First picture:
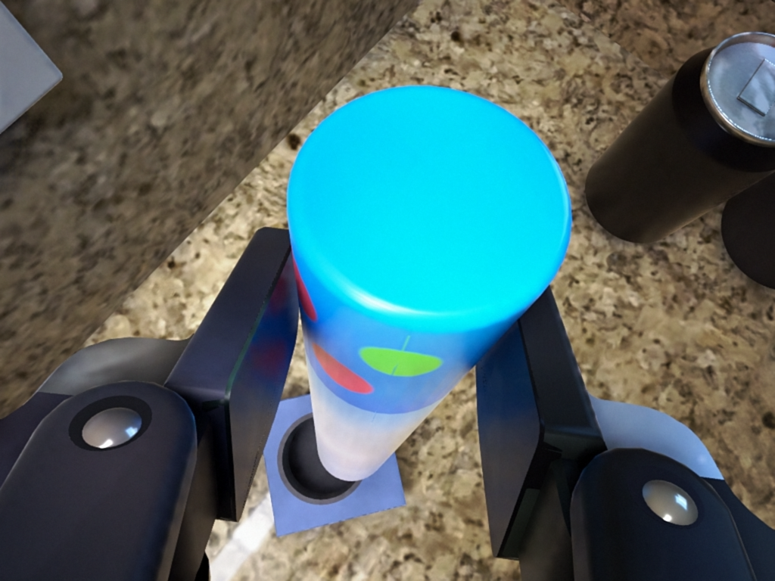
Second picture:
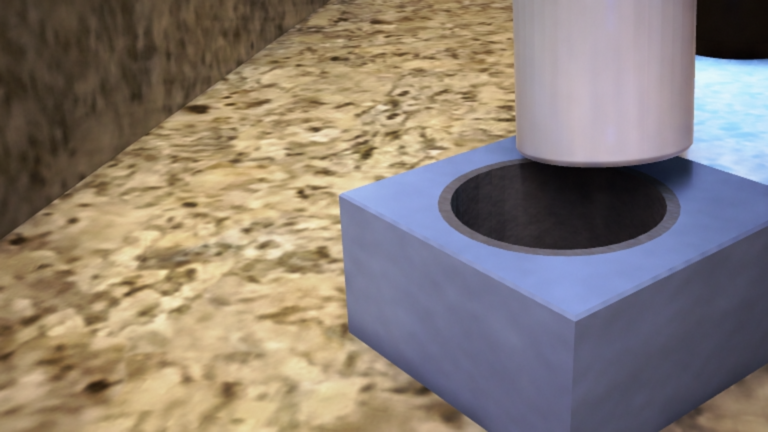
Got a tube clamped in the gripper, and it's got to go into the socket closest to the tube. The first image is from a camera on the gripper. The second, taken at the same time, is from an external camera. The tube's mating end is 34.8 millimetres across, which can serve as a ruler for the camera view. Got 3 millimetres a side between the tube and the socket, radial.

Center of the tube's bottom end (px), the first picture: (352, 444)
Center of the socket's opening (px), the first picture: (323, 456)
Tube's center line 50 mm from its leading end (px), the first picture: (355, 428)
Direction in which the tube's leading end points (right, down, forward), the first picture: [-0.09, 0.40, 0.91]
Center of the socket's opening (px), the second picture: (556, 200)
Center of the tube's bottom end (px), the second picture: (603, 149)
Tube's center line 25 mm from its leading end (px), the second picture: (601, 22)
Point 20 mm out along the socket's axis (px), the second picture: (560, 100)
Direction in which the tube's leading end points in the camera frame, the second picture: [0.08, 0.96, 0.27]
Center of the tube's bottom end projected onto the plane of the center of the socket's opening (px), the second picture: (601, 175)
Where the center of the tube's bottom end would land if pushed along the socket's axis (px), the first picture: (352, 444)
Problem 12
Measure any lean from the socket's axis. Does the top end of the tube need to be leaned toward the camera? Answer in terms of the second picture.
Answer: Yes
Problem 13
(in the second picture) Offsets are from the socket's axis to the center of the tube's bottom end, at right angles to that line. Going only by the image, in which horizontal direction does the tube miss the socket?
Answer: Rightward
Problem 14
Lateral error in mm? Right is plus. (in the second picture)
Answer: 8.4 mm
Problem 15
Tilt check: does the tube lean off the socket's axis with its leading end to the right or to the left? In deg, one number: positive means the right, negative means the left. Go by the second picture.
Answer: +4
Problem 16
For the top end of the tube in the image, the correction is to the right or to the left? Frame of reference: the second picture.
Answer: right
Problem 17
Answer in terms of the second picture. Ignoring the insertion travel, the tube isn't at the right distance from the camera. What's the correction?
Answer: Bring it closer to the camera.
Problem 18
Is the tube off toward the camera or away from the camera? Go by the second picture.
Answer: away from the camera
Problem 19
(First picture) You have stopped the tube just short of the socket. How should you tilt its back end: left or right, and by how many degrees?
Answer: Left, 2°
